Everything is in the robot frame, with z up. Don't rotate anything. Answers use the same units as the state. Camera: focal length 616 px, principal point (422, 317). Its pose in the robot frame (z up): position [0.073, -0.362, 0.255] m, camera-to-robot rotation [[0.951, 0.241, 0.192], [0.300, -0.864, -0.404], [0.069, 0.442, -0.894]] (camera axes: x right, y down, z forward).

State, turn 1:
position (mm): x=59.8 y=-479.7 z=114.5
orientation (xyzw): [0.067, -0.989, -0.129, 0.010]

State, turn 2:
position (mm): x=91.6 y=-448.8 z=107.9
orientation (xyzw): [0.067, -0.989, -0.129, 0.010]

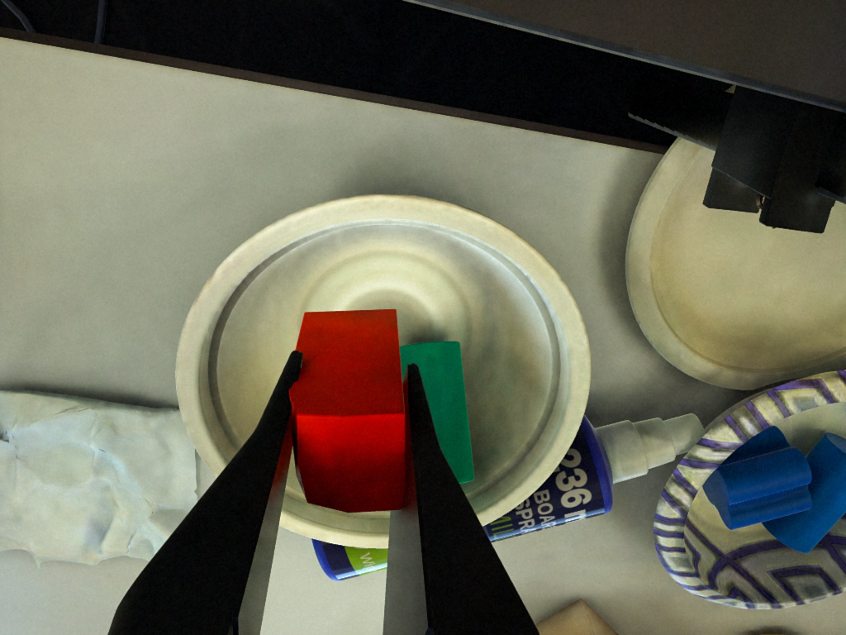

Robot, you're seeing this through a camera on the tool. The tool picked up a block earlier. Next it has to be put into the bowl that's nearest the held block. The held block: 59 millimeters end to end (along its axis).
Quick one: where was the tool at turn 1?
x=59.8 y=-479.7 z=114.5
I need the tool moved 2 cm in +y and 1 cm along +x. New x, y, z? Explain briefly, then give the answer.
Now at x=91.6 y=-448.8 z=107.9
Move by x=10.0 y=20.0 z=0.0
x: 91.6 + 10.0 = 101.6
y: -448.8 + 20.0 = -428.8
z: 107.9 + 0.0 = 107.9
Final answer: x=101.6 y=-428.8 z=107.9
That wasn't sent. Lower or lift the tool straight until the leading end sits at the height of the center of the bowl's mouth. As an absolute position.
x=91.6 y=-448.8 z=88.2
